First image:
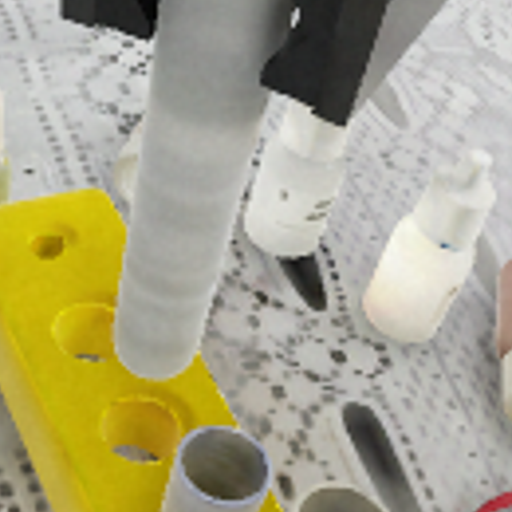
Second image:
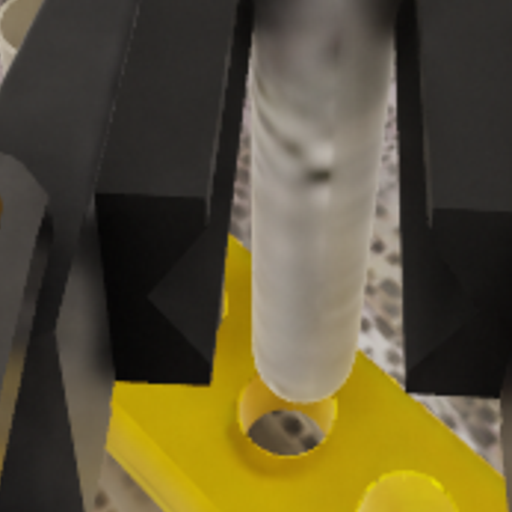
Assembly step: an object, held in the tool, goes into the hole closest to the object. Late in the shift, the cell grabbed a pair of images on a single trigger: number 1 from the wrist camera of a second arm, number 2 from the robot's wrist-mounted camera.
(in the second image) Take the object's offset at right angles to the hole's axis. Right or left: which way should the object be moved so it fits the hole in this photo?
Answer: left

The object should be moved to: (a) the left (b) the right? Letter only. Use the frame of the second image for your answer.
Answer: a

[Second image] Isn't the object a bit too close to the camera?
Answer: Yes

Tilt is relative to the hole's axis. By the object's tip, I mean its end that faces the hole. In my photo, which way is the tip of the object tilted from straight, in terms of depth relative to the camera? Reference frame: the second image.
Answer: Toward the camera

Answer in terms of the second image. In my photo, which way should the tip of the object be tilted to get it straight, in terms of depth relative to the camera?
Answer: Away from the camera

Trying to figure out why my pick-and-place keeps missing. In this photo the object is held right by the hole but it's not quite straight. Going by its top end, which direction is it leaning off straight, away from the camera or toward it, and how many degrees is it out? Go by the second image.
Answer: Away from the camera, 4°
